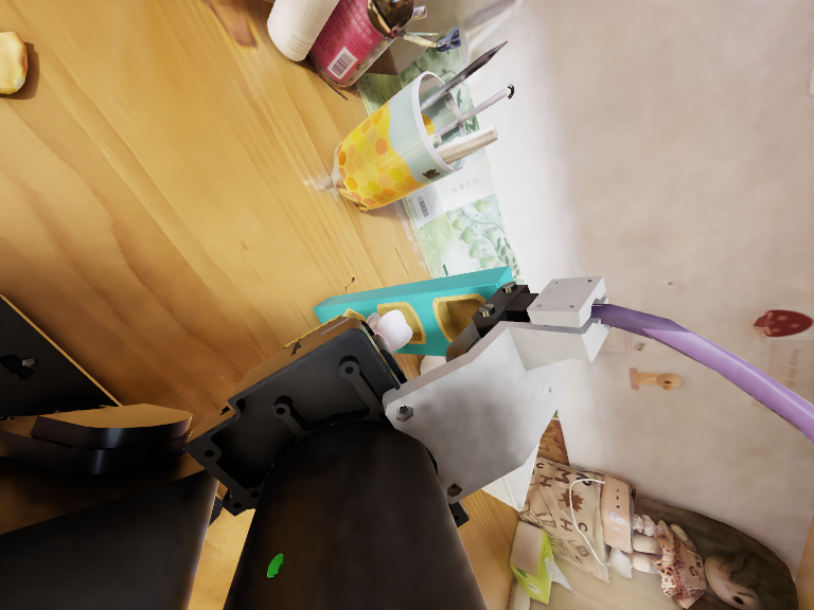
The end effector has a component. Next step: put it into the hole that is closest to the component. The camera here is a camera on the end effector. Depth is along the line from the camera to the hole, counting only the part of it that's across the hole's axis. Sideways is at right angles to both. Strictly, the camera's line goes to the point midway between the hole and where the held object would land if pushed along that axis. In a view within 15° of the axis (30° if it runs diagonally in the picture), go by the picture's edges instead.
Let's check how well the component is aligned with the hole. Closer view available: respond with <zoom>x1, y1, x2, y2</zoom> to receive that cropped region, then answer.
<zoom>340, 260, 450, 370</zoom>
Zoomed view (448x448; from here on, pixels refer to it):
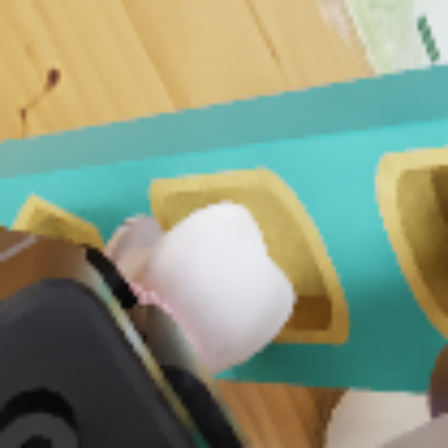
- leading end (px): [221, 255]
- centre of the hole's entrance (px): [246, 260]
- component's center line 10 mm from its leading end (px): [189, 287]
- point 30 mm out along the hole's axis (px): [150, 354]
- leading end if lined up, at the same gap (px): [232, 274]
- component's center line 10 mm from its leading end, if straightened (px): [190, 285]
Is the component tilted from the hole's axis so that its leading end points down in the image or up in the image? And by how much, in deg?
1° up
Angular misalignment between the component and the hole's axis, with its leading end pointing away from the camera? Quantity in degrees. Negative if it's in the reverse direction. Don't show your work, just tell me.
-5
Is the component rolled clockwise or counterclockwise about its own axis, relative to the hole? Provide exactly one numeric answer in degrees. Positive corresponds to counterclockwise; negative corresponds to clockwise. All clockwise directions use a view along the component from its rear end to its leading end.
+5
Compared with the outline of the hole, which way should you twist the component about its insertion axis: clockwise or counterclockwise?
Twist it clockwise.
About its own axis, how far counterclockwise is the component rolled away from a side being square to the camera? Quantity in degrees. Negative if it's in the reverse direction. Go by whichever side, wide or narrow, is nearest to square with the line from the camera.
-24
